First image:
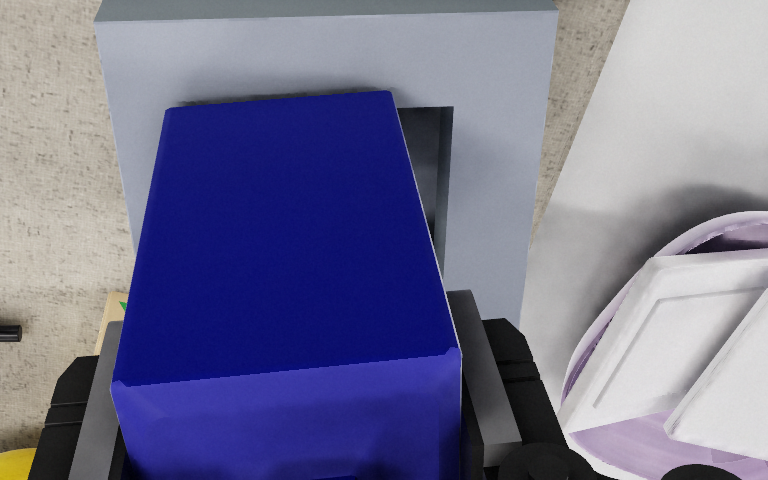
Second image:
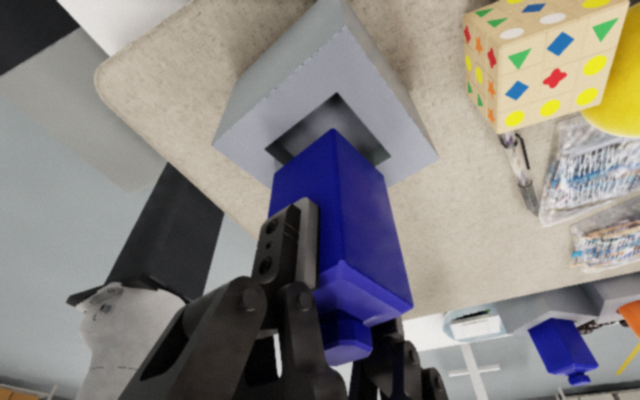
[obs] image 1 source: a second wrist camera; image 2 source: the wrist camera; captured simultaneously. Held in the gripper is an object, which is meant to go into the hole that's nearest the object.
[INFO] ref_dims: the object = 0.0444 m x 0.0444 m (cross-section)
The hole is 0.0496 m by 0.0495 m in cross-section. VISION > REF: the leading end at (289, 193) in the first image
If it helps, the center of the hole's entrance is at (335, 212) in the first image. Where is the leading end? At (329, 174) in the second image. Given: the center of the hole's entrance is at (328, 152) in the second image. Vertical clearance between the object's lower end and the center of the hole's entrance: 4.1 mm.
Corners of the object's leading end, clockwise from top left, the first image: (163, 105), (392, 87), (399, 269), (198, 288)
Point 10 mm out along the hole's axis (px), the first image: (338, 238)
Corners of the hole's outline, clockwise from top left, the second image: (263, 148), (336, 91), (392, 156), (322, 198)
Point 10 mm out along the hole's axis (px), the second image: (329, 164)
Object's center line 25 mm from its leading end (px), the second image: (330, 207)
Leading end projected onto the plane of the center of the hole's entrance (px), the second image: (328, 170)
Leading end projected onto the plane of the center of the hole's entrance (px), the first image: (289, 183)
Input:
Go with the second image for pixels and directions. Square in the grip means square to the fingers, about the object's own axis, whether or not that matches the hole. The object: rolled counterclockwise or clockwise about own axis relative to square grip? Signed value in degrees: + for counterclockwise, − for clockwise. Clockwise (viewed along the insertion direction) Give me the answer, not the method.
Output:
1
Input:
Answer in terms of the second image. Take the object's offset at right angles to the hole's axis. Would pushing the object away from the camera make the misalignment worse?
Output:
Yes
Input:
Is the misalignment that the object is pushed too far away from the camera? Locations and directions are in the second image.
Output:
Yes
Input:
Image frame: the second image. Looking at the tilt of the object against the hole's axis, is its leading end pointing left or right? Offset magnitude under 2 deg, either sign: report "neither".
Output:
neither
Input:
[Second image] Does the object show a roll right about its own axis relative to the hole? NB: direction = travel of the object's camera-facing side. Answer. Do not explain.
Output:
No
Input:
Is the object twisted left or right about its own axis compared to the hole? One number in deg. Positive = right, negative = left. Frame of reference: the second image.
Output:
-3
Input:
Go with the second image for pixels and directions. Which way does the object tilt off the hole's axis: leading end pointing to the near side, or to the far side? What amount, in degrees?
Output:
0 deg
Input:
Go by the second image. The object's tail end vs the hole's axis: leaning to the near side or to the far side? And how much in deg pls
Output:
0 deg
